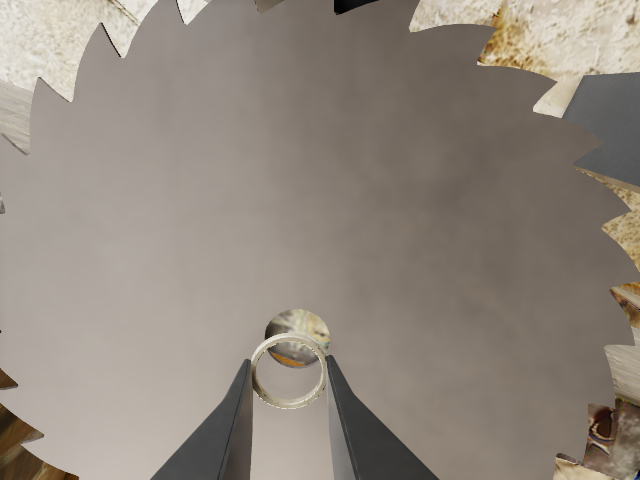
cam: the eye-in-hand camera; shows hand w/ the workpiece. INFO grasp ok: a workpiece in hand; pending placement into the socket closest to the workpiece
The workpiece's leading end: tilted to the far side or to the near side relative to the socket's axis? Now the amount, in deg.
far side, 5.7°
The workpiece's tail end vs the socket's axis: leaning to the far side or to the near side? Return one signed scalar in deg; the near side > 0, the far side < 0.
+5.7
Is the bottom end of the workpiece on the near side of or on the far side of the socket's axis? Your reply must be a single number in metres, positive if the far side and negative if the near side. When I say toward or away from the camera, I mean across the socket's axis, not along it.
-0.0061
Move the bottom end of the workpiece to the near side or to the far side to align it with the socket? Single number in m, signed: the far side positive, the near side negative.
+0.0061
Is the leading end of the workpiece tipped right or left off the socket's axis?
left
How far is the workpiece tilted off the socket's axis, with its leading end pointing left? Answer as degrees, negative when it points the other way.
+4.5
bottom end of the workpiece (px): [289, 369]
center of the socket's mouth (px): [297, 339]
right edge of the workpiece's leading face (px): [327, 374]
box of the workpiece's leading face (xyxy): [250, 332, 327, 404]
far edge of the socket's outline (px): [292, 368]
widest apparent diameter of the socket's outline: 66 px
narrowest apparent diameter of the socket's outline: 58 px
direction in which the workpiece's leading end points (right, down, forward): [-0.06, -0.20, 0.98]
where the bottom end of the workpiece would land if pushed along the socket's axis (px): [296, 327]
